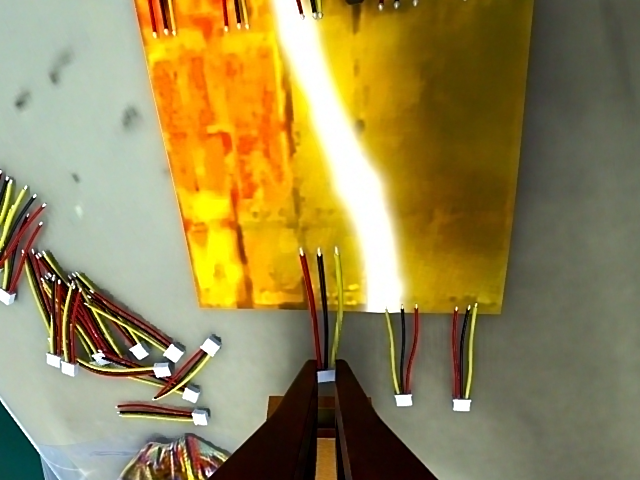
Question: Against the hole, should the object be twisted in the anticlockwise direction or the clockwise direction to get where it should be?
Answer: clockwise
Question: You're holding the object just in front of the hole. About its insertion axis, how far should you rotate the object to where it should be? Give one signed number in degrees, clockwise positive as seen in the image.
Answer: +7.4°
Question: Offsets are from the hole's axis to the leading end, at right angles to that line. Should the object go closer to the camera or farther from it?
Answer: Closer
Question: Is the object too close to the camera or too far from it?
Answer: Too far
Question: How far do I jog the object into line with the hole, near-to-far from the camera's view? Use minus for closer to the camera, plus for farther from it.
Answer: -4.8 mm
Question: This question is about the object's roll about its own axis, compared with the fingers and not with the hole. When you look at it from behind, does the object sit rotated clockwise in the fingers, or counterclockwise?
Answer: counterclockwise
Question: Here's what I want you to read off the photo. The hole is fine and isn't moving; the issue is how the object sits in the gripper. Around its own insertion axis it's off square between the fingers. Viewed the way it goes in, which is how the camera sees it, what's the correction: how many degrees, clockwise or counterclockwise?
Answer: 8.7 degrees clockwise
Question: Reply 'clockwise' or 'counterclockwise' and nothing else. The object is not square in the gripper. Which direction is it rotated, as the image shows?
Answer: counterclockwise
